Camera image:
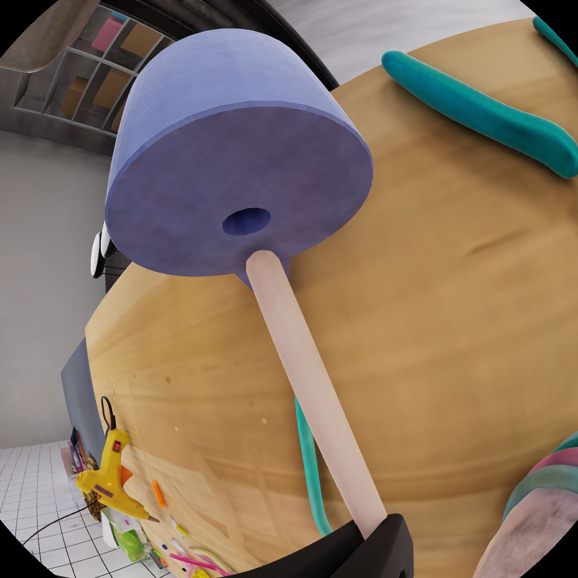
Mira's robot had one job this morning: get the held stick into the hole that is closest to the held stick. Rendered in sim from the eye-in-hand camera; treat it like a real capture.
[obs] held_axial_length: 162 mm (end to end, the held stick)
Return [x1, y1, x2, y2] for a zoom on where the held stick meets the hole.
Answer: [160, 170, 350, 360]
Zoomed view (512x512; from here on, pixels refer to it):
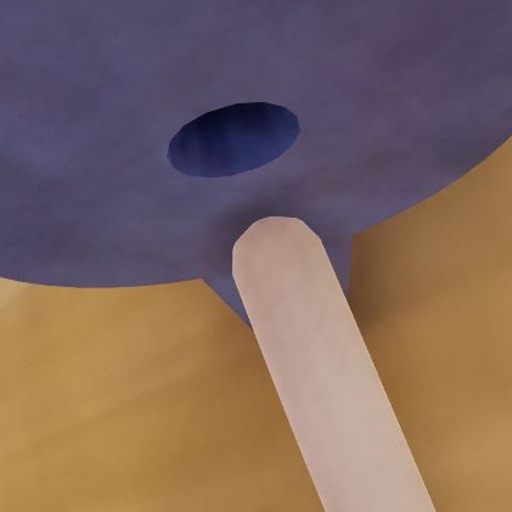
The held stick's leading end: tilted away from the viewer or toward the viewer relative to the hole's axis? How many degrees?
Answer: 0 deg
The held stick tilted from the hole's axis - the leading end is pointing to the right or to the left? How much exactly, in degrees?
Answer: 7 deg left
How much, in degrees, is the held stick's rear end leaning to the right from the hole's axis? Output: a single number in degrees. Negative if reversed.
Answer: +7
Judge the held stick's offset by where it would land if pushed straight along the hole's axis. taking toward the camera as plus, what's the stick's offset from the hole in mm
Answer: -9.2 mm
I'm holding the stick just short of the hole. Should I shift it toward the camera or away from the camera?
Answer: I should shift it toward the camera.
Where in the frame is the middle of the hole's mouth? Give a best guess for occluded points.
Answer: (234, 142)
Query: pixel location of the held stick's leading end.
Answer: (263, 225)
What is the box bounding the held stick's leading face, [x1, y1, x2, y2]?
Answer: [226, 204, 299, 244]
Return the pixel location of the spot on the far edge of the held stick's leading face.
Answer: (267, 239)
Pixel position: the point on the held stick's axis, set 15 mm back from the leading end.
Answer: (333, 393)
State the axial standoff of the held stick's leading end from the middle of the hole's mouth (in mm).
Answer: 2.9
